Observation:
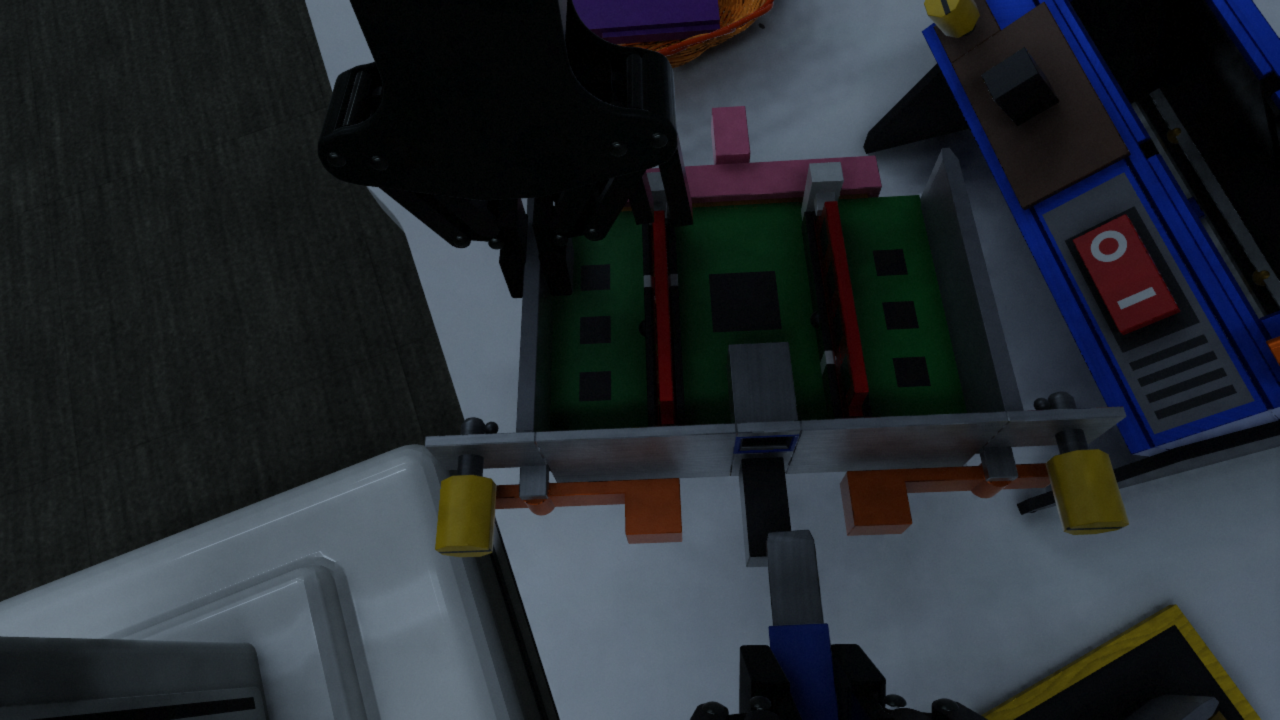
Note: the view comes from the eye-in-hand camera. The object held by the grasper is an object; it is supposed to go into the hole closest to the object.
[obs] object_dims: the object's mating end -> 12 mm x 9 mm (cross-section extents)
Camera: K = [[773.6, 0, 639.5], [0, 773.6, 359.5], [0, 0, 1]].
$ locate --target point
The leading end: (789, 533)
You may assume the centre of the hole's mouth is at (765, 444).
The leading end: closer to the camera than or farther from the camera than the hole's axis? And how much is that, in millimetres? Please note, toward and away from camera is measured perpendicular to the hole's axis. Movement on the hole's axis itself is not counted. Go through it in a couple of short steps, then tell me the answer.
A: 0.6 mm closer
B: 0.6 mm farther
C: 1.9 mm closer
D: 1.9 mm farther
Leading end at (789, 533), hole at (765, 444)
Gap along the axis ≈ 25.3 mm
Pushed straight in, it lands at (780, 441)
Its miss has a component of 2.3 px closer to the camera
Scale that way ≈ 1.22 px/mm
Offset = 2.3 / 1.22 = 1.9 mm
Answer: C
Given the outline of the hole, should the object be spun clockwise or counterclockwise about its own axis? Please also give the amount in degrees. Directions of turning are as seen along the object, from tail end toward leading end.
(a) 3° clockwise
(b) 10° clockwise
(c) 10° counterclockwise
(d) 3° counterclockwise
b
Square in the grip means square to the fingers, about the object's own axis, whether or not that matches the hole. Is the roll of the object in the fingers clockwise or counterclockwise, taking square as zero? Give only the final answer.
Counterclockwise
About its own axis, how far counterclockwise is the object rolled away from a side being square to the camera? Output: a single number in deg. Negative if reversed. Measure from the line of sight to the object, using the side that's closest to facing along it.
2
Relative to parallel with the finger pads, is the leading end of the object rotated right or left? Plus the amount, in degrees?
0°
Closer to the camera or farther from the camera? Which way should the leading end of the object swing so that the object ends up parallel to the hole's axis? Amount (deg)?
Closer, 1°
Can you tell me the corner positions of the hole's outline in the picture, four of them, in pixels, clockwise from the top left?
(743, 439), (792, 437), (787, 449), (740, 451)
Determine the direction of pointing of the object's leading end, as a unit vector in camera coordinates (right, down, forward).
[-0.01, -0.90, 0.45]
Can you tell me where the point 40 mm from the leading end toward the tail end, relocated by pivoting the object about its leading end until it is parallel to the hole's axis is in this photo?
(807, 703)
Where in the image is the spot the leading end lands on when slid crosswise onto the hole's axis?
(774, 536)
